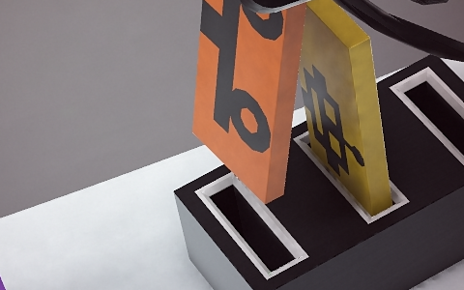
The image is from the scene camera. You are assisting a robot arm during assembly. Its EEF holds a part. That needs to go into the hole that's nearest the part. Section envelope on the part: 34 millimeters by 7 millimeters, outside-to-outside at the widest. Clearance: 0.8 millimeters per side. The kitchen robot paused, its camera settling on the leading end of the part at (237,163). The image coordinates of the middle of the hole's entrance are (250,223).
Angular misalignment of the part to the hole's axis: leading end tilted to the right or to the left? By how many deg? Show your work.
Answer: Leading end at (237,163)
50 mm back along its center line: (250,33)
If it were straight, that would be at (212,38)
The difference has a component of 38.3 px to the right
At about 3.76 px/mm, that's 38.3 / 3.76 = 10.2 mm
Its back end leans asin(10.2 / 50) = 12° that way, so its leading end points to the left
Answer: 12° left
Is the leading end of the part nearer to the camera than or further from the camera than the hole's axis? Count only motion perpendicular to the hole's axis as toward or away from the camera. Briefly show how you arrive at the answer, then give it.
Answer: Leading end at (237,163), hole at (250,223)
Gap along the axis ≈ 23.1 mm
Pushed straight in, it lands at (248,216)
Its miss has a component of 7.0 px further from the camera
Scale that way ≈ 2.61 px/mm
Offset = 7.0 / 2.61 = 2.7 mm
Answer: further
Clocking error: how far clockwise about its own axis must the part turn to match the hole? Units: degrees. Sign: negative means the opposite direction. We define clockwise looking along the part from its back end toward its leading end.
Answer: 7
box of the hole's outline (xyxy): [202, 175, 300, 272]
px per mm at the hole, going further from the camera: 2.6
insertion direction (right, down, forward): [0.16, 0.66, 0.73]
